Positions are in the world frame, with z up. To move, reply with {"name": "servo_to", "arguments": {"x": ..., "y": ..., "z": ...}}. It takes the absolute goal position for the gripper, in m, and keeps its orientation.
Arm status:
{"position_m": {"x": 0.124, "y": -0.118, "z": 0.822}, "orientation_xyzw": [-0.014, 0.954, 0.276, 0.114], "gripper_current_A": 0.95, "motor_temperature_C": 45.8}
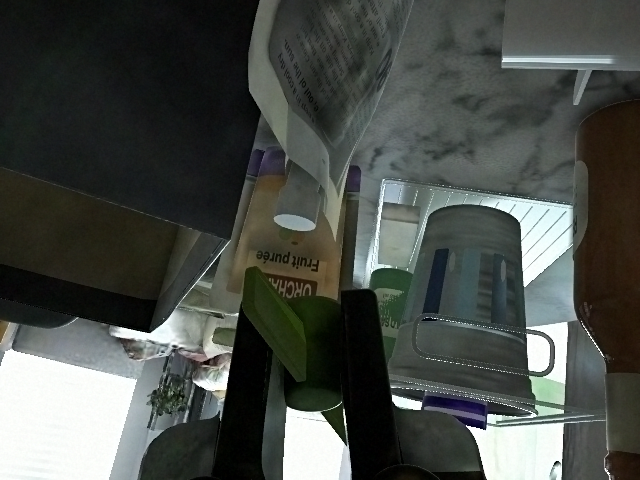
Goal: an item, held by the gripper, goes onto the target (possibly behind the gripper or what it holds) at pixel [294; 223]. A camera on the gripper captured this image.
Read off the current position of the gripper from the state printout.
{"x": 0.124, "y": -0.118, "z": 0.822}
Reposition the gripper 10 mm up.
{"name": "servo_to", "arguments": {"x": 0.124, "y": -0.118, "z": 0.832}}
